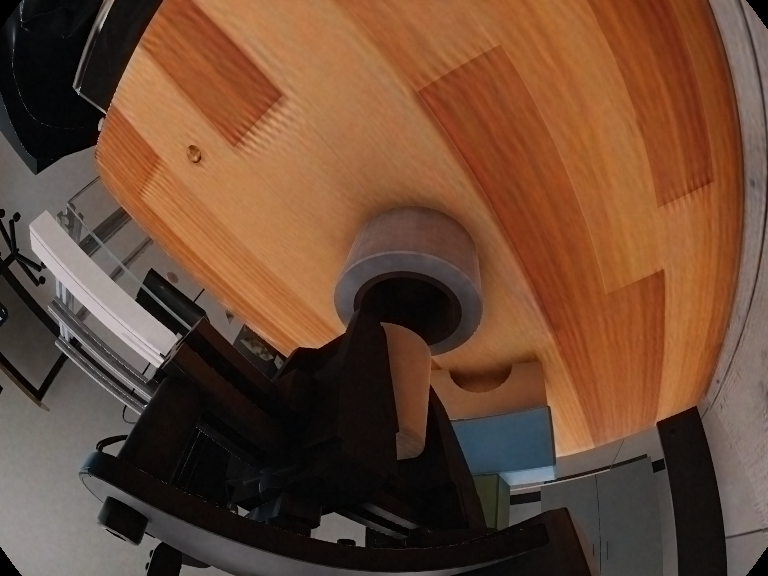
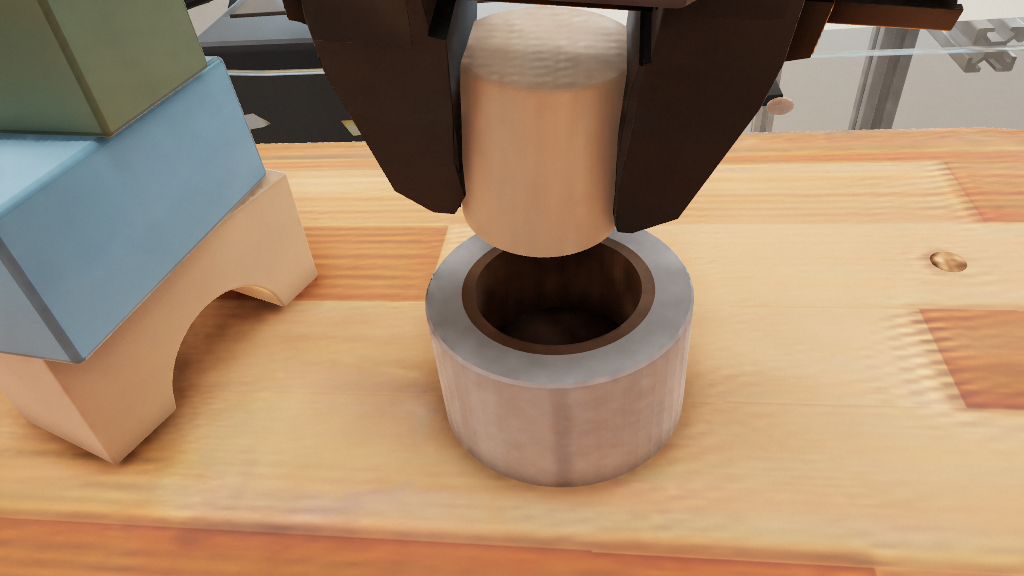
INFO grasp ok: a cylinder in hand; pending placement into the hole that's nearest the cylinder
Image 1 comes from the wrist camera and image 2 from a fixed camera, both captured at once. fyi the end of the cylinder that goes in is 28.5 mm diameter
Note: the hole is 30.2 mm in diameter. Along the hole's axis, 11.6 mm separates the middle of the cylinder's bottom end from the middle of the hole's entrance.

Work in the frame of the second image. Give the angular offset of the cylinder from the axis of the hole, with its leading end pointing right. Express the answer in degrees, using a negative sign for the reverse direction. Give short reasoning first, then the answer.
Leading end at (541, 206)
30 mm back along its center line: (545, 46)
If it were straight, that would be at (531, 41)
The difference has a component of 14.3 px right
At about 6.65 px/mm, that's 14.3 / 6.65 = 2.2 mm
Its back end leans asin(2.2 / 30) = 4° that way, so its leading end points left
Answer: -4
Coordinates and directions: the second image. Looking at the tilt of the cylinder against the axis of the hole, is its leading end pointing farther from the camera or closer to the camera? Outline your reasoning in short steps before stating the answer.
If it were straight, the cylinder would be seen about 56° from end-on
It's seen about 53° from end-on
Its back end leans 56 - 53 = 3° closer to the camera, so its leading end points farther from the camera
Answer: farther
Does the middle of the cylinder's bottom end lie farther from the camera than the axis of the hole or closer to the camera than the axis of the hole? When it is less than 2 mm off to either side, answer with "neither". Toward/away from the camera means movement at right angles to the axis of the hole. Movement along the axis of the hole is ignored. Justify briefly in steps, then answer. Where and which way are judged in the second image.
The second image: leading end at (541, 206), hole at (557, 285)
The first image: leading end at (386, 354), hole at (406, 313)
Let g be the gap along the axis, d the offset away from the second image's camera, and s the offset to the right in the second image
s ≈ -2.0 mm
In the second image it looks 14.3 mm out along the axis: 0.77 g + 0.64 d + 0.01 s = 14.3
In the first image it looks -4.4 mm across the axis (right is positive): -0.69 d - 0.72 s = -4.4
Solving: g = 11.6 mm, d = 8.5 mm
Answer: farther
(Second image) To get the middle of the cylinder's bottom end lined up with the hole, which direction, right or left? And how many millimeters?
right, 2.0 mm
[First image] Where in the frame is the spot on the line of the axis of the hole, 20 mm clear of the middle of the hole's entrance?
(398, 366)
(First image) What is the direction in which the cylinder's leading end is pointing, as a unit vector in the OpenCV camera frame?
[0.16, -0.59, 0.79]
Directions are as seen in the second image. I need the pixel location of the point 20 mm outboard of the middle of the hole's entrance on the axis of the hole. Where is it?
(552, 191)
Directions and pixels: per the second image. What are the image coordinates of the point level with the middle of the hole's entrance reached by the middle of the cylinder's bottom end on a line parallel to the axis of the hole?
(544, 258)
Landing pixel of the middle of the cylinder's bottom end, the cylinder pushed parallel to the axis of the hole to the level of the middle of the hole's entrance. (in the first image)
(391, 326)
